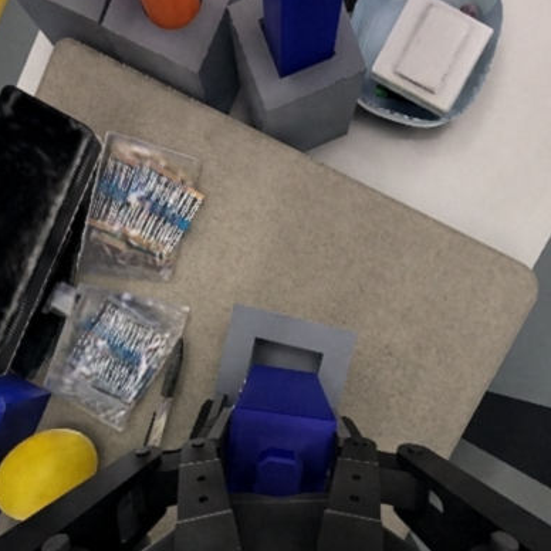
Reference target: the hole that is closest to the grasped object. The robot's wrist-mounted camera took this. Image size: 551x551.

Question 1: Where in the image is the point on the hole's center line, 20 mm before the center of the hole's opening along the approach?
x=280, y=383
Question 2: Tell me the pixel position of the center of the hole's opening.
x=281, y=379
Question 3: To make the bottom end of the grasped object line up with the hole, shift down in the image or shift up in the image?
Up
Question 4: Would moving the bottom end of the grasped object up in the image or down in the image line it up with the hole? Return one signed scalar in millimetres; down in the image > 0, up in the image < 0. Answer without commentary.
-13
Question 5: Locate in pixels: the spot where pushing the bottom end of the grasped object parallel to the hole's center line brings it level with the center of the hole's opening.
x=280, y=397
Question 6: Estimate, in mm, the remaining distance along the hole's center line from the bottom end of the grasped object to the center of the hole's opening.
Unclear when looking along the axis: probably 0 to 9 mm. A side view would settle it.
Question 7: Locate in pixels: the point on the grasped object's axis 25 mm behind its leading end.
x=279, y=413
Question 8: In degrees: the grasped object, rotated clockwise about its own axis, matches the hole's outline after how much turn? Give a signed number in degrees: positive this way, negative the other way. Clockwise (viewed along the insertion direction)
5
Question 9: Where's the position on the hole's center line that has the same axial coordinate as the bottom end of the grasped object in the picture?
x=281, y=380
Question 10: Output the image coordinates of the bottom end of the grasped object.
x=280, y=398
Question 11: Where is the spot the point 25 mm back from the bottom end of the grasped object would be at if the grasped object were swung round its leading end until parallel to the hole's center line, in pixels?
x=279, y=407
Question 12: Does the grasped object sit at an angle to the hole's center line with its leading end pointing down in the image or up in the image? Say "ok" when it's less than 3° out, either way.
Up
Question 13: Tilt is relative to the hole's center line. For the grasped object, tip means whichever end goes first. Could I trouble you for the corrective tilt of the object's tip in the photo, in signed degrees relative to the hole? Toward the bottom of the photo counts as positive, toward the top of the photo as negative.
+8°
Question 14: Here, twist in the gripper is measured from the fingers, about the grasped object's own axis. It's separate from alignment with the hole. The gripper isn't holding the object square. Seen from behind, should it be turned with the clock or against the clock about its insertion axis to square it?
It should be turned against the clock.
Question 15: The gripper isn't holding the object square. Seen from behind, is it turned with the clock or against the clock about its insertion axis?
It's turned with the clock.
